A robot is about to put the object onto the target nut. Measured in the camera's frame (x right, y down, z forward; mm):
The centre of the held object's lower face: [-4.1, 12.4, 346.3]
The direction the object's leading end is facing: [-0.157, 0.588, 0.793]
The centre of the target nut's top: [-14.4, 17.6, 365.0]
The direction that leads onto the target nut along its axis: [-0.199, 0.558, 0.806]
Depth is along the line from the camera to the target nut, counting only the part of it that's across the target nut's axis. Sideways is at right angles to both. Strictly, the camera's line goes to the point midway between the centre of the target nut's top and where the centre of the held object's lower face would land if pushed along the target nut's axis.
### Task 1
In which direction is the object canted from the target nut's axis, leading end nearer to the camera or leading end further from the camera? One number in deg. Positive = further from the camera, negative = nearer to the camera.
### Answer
-1
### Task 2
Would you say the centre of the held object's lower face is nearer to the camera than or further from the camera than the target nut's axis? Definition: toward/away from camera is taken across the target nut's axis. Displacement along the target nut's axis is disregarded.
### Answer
Nearer
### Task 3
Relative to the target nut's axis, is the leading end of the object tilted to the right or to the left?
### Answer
Right
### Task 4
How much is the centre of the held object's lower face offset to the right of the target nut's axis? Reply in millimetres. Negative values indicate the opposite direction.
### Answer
7.9
